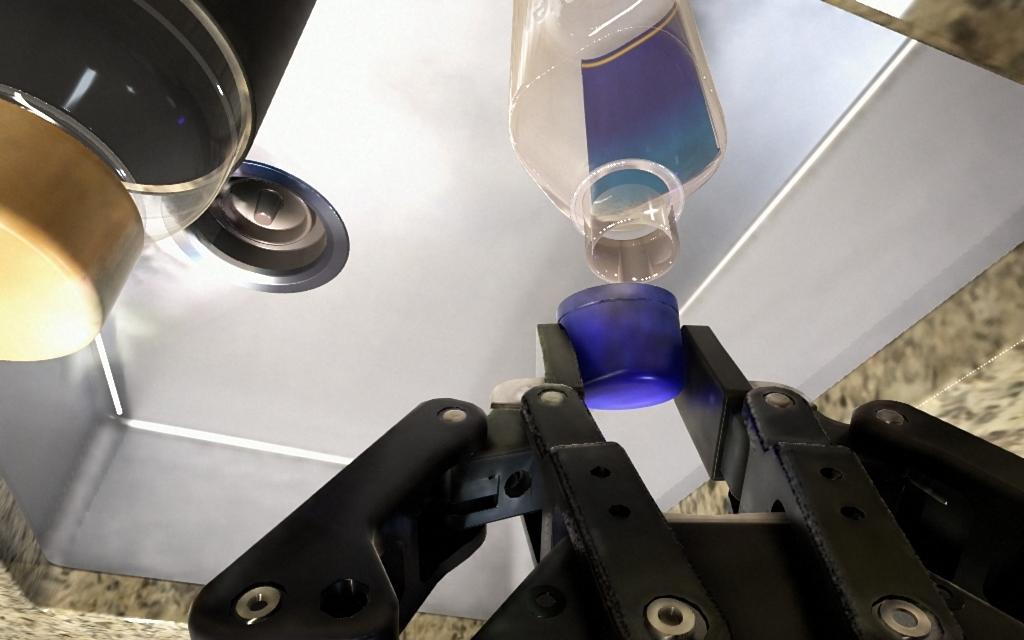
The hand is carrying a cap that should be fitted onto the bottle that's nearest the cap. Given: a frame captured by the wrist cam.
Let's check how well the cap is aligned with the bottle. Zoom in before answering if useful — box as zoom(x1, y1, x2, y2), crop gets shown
zoom(460, 170, 730, 440)
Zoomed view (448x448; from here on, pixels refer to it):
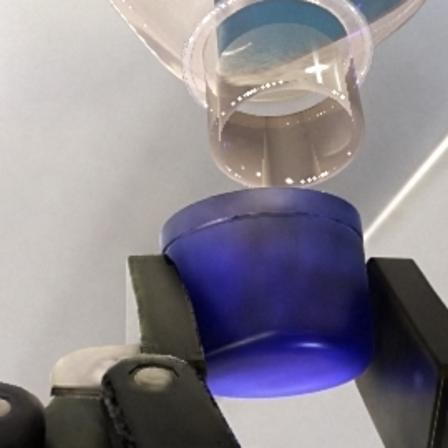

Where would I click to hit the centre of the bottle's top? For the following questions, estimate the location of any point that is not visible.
(286, 138)

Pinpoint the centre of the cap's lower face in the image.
(259, 229)

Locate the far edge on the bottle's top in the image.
(291, 190)

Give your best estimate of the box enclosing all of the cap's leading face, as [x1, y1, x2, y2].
[159, 185, 360, 266]

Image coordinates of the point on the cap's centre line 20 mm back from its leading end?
(270, 354)

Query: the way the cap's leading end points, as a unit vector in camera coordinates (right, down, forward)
[-0.02, -0.92, 0.39]

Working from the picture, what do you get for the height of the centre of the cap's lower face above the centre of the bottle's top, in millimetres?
18.1 mm

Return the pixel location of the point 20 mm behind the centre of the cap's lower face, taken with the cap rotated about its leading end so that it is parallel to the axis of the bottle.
(269, 336)

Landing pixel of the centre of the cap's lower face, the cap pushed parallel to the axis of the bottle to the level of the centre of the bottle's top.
(250, 145)

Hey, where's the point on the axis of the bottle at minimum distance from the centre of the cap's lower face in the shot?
(297, 222)

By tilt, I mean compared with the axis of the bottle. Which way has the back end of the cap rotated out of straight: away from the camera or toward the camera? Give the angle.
Away from the camera, 16.7°

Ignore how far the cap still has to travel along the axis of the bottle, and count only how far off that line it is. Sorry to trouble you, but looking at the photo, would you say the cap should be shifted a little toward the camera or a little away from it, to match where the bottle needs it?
toward

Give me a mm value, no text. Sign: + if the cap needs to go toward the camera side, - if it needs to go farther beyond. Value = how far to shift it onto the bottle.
0.6
